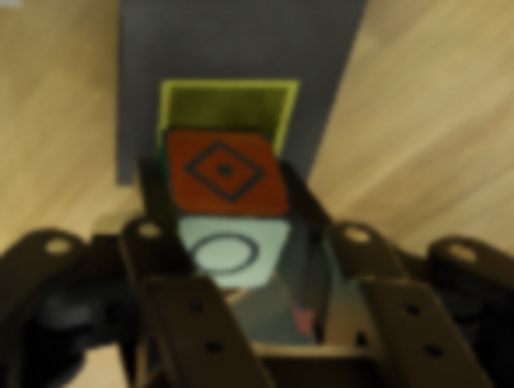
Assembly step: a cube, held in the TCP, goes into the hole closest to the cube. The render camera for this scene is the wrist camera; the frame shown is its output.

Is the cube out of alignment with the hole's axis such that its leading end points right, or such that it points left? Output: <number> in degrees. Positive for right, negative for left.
-1.3
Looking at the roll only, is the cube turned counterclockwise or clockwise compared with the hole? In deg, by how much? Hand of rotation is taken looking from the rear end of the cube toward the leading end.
3.9° clockwise
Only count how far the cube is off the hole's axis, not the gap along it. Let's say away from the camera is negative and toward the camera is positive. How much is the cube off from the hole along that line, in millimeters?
-6 mm
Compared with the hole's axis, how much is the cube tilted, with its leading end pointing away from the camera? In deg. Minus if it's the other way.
0.9
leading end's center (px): (206, 167)
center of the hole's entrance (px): (222, 129)
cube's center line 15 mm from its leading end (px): (214, 209)
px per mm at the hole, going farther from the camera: 2.5
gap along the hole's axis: 8 mm
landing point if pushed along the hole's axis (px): (202, 146)
